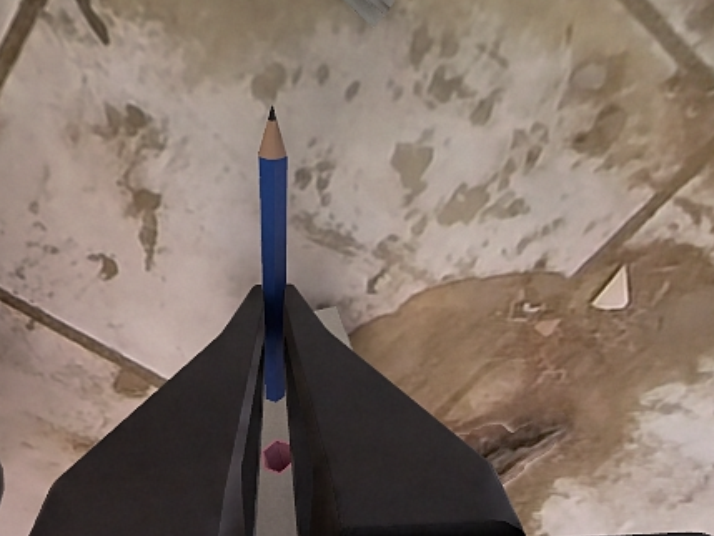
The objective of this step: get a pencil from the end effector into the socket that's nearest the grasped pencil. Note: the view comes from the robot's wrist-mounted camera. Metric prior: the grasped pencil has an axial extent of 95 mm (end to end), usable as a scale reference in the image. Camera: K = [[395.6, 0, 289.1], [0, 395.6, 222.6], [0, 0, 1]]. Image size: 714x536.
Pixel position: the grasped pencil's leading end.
(274, 392)

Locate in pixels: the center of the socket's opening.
(278, 456)

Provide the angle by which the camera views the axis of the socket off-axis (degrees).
28°

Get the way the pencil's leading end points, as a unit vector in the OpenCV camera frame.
[-0.01, 0.87, 0.50]

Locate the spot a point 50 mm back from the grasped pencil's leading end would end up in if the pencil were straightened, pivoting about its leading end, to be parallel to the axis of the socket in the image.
(242, 281)

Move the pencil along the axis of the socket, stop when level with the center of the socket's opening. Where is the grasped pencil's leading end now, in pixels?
(290, 447)

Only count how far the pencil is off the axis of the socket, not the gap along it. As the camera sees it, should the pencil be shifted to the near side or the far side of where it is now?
the near side

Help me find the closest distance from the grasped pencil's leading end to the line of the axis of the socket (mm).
5.4 mm
